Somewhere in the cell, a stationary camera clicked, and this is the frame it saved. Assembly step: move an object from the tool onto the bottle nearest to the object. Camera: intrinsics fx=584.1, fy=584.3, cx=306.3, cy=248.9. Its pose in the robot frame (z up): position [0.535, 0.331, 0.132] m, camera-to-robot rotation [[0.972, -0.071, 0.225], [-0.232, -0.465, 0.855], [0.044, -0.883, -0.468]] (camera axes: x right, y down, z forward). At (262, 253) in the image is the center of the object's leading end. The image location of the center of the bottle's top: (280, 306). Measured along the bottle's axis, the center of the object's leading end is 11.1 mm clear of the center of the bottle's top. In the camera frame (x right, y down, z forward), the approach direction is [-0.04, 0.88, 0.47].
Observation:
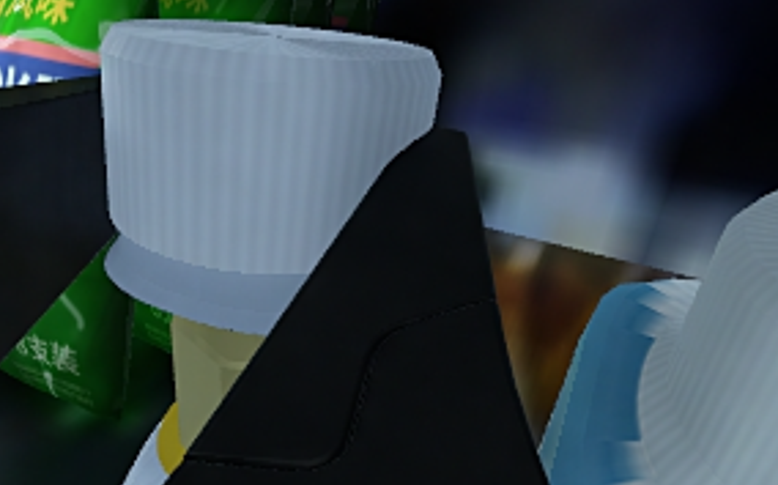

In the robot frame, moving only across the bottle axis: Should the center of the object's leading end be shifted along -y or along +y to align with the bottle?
+y
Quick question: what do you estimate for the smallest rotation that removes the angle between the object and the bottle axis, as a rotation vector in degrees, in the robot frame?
[3, -3, 0]
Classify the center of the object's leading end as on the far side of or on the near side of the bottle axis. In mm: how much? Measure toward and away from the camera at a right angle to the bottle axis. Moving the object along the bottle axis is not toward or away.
Near side, 4.7 mm
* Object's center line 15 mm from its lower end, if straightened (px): (263, 140)
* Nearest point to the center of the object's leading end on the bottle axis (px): (282, 237)
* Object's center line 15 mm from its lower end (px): (269, 138)
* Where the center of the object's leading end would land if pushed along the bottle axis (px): (261, 325)
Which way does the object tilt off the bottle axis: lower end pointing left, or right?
Left
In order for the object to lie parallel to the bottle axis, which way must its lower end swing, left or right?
Right
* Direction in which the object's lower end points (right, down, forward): [-0.09, 0.91, 0.41]
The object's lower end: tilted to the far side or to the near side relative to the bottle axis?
Near side
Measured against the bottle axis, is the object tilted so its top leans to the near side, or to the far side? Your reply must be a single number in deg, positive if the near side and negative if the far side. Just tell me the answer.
-3
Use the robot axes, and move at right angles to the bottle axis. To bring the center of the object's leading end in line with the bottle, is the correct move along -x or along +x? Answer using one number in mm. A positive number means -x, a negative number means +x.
-3.5
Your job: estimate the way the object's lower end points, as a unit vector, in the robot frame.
[-0.06, -0.05, -1.00]
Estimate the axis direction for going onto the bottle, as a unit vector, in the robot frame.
[0.00, 0.00, -1.00]
